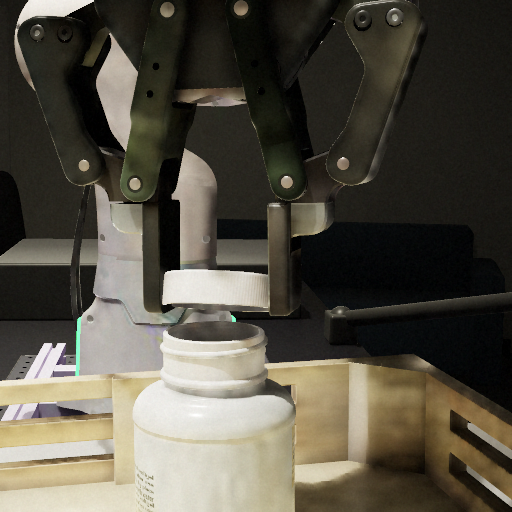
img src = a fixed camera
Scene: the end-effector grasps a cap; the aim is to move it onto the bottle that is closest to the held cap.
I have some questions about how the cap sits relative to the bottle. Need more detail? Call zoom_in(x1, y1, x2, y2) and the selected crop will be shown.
zoom_in(100, 250, 320, 470)
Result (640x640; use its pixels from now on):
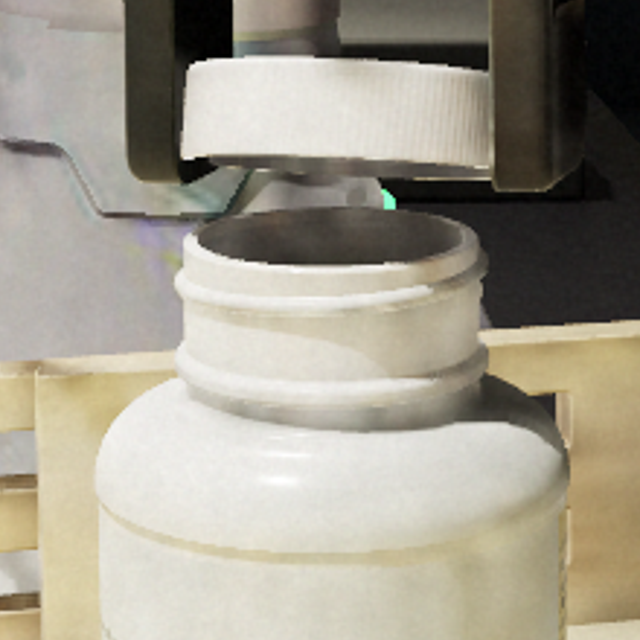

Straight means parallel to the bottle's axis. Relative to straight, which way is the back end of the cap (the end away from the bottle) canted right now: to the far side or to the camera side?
Far side

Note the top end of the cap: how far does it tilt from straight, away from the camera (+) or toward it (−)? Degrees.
14°

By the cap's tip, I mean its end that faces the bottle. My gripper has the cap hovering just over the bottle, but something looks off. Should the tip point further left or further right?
Further right.

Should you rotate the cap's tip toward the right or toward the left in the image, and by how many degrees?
Toward the right, 3°

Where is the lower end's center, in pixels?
(352, 167)

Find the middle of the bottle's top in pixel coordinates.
(331, 236)

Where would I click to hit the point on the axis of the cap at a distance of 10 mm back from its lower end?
(356, 83)

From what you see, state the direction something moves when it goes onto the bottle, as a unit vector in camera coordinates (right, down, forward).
[0.00, 0.99, 0.14]

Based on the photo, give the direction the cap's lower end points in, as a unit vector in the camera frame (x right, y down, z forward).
[-0.05, 0.99, -0.11]

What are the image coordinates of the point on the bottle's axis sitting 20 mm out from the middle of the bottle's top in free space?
(329, 70)

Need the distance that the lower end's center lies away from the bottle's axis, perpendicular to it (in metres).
0.0028 m
